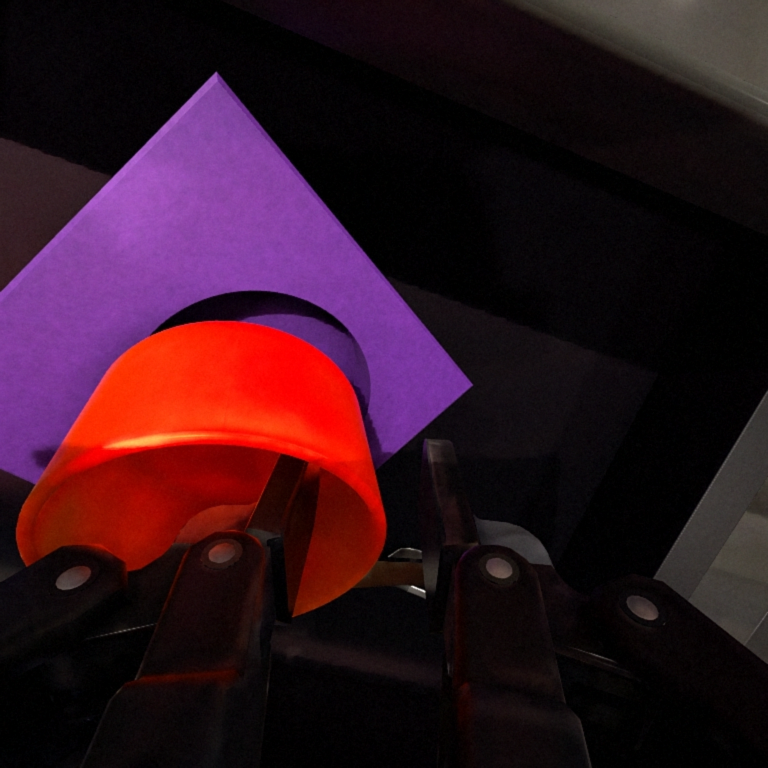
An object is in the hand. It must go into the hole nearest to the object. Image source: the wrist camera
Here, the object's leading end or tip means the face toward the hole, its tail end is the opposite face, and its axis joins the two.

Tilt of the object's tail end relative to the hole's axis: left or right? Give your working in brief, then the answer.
Leading end at [237, 421]
20 mm back along its center line: [228, 490]
If it were straight, that would be at [243, 475]
The difference has a component of 17.1 px left
At about 5.36 px/mm, that's 17.1 / 5.36 = 3.2 mm
Its tail end leans asin(3.2 / 20) = 9° that way, so its leading end points right
=> left
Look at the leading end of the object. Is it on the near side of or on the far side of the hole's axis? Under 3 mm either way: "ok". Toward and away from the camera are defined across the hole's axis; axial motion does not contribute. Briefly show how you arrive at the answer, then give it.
Leading end at [237, 421], hole at [258, 405]
Gap along the axis ≈ 8.9 mm
Pushed straight in, it lands at [236, 402]
Its miss has a component of 5.5 px to the near side
Scale that way ≈ 3.41 px/mm
Offset = 5.5 / 3.41 = 1.6 mm
=> ok
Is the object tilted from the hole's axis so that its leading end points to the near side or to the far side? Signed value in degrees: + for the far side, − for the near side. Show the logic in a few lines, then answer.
Leading end at [237, 421]
20 mm back along its center line: [228, 490]
If it were straight, that would be at [243, 475]
The difference has a component of 13.8 px to the far side
At about 3.93 px/mm, that's 13.8 / 3.93 = 3.5 mm
Its tail end leans asin(3.5 / 20) = 10° that way, so its leading end points to the near side
=> -10
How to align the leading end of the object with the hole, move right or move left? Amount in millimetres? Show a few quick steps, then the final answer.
Leading end at [237, 421], hole at [258, 405]
Gap along the axis ≈ 8.9 mm
Pushed straight in, it lands at [236, 402]
Its miss has a component of 21.9 px left
Scale that way ≈ 4.14 px/mm
Offset = 21.9 / 4.14 = 5.3 mm
=> right, 5.3 mm
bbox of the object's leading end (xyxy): [102, 317, 357, 496]
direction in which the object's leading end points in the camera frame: [-0.15, -0.63, 0.76]
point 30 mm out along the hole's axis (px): [271, 480]
